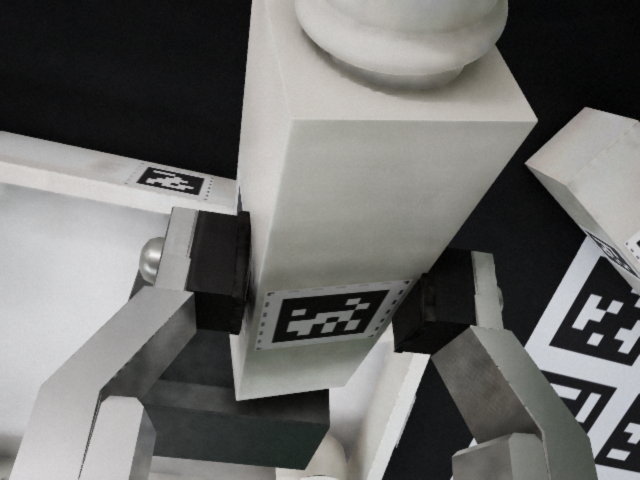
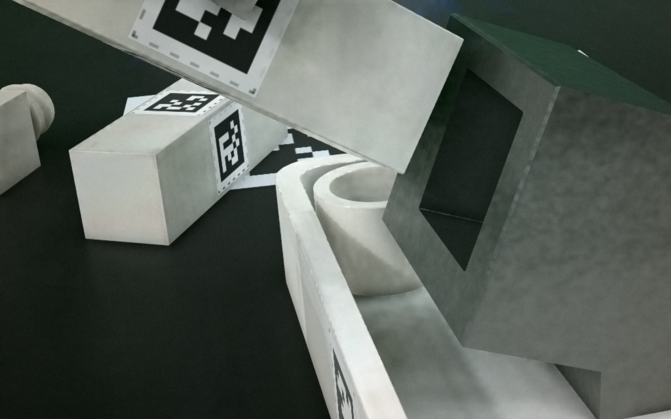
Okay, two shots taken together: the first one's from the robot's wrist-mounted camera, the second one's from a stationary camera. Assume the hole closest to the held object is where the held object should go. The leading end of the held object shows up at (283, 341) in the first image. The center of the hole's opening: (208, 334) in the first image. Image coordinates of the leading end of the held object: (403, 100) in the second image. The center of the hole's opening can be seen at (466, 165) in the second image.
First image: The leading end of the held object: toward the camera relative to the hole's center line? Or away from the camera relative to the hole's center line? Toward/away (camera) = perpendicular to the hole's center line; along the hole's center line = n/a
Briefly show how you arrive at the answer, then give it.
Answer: The first image: leading end at (283, 341), hole at (208, 334)
The second image: leading end at (403, 100), hole at (466, 165)
Let g be the gap along the axis, d the offset away from the first image's camera, and s the offset to the right in the first image
s ≈ 21.5 mm
In the first image it looks 1.2 mm out along the axis: 0.57 g + 0.82 d - 0.1 s = 1.2
In the second image it looks 16.2 mm out along the axis: 0.92 g + 0.15 d + 0.37 s = 16.2
Solving: g = 9.4 mm, d = -2.4 mm
=> toward
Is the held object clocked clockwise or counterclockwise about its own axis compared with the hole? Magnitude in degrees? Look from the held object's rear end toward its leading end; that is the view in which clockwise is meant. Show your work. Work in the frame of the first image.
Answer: Across its leading end, its midline runs from (230, 347) to (334, 336)
Matched to the hole, that would run from (230, 335) to (335, 347)
So it's rolled about 13° counterclockwise
=> counterclockwise, 13°
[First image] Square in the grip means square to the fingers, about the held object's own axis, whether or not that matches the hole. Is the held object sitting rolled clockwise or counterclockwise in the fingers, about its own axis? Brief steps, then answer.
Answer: Across its leading end, its midline runs from (230, 347) to (334, 336)
Square in the fingers, that would run from (230, 335) to (335, 347)
So it's rolled about 13° counterclockwise
=> counterclockwise
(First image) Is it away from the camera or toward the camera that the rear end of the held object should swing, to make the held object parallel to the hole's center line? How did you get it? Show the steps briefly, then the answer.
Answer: If it were straight, the held object would be seen about 36° from end-on
It's seen about 23° from end-on
Its rear end leans 36 - 23 = 13° toward the camera, so its leading end points away from the camera
=> away
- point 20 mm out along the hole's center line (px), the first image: (216, 292)
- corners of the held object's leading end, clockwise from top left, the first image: (225, 298), (324, 290), (345, 386), (235, 401)
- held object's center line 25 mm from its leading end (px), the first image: (297, 301)
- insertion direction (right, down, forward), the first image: [-0.25, 0.70, 0.67]
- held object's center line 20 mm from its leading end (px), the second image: (325, 61)
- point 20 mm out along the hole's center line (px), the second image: (374, 143)
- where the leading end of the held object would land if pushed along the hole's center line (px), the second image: (443, 110)
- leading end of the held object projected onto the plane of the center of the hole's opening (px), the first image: (277, 359)
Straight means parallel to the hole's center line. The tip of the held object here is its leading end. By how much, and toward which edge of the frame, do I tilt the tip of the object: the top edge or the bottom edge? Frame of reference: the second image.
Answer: 11° toward the top edge
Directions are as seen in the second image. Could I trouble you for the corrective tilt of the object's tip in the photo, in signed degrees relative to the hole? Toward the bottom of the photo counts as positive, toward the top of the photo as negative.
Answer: -11°
